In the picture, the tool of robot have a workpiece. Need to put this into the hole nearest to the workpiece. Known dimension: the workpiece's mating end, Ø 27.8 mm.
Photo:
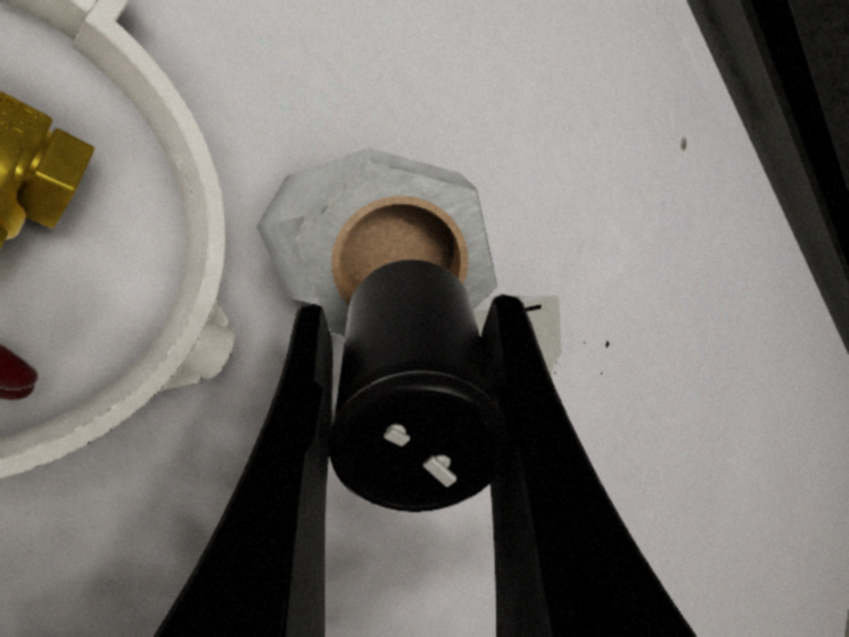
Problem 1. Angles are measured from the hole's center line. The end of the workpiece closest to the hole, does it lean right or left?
It leans right.
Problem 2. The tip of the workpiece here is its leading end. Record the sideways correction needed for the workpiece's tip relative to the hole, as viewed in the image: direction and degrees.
Left, 4°
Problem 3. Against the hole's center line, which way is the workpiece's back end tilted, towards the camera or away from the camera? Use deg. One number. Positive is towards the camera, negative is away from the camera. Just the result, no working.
-7
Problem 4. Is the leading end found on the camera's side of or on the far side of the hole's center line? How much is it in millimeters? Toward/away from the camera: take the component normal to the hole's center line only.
Far side, 6 mm
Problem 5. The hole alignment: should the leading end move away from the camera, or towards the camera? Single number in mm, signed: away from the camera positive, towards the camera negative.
-6
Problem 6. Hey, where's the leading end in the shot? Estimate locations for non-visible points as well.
x=410, y=312
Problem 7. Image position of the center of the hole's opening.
x=400, y=264
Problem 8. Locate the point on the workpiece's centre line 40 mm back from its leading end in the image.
x=418, y=436
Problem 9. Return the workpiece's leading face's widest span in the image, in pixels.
121 px
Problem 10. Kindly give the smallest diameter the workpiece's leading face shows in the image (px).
104 px
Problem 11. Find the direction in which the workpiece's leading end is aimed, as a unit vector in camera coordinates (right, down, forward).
[-0.05, -0.52, 0.85]
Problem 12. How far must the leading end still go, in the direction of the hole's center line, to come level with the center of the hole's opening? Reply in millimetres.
18 mm
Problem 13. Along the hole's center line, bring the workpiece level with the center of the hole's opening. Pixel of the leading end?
x=404, y=284
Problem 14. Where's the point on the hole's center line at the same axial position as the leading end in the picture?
x=406, y=290
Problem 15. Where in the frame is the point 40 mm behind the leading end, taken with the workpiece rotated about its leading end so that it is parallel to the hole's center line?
x=430, y=410
